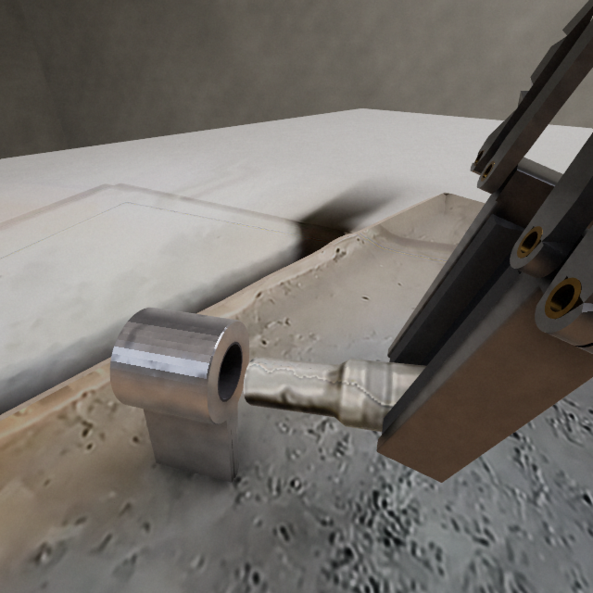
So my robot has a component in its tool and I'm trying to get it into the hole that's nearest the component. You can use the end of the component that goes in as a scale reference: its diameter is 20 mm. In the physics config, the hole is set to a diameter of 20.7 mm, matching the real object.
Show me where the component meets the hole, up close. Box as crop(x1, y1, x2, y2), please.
crop(120, 200, 420, 500)
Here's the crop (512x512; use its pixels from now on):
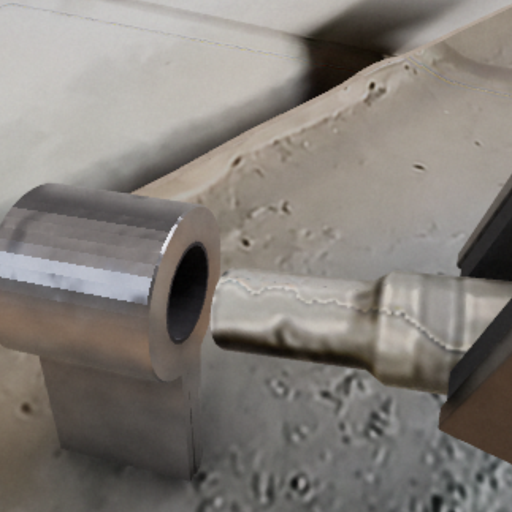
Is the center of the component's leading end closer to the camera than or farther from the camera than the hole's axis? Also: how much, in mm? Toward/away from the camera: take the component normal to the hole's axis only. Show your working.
Leading end at [226, 307], hole at [189, 292]
Gap along the axis ≈ 8.7 mm
Pushed straight in, it lands at [189, 300]
Its miss has a component of 2.5 px farther from the camera
Scale that way ≈ 1.61 px/mm
Offset = 2.5 / 1.61 = 1.6 mm
=> farther, 1.6 mm
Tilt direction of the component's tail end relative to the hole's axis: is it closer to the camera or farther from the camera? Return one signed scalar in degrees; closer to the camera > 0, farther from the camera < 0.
5
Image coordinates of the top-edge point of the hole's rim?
[199, 245]
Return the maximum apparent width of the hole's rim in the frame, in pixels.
96 px
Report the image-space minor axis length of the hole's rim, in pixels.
34 px
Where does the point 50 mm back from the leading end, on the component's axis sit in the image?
[461, 335]
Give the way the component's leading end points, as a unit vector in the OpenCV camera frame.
[-0.96, -0.05, 0.29]
